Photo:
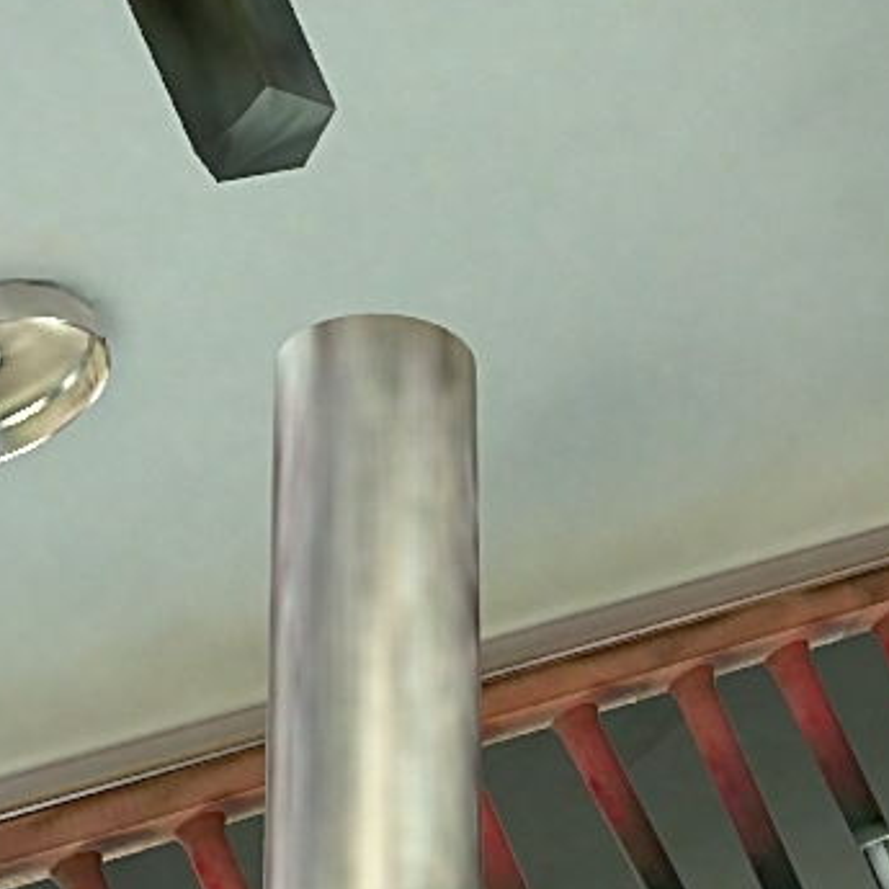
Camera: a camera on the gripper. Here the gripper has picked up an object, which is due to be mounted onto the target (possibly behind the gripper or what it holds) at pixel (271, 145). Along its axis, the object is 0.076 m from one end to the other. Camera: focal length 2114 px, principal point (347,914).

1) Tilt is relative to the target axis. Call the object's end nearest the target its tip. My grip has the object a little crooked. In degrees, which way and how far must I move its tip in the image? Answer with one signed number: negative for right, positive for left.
19°
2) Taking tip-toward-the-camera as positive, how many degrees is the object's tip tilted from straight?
-11 degrees
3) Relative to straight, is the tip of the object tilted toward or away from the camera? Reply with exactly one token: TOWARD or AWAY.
AWAY
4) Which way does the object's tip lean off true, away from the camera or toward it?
Away
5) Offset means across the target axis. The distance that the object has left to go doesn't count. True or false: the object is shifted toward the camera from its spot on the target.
False
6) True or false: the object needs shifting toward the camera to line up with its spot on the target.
True
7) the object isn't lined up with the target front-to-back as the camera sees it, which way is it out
back, away from the camera
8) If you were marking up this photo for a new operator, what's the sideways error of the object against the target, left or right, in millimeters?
Right, 0.7 mm
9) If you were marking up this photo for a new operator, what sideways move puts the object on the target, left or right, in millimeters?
Left, 0.7 mm
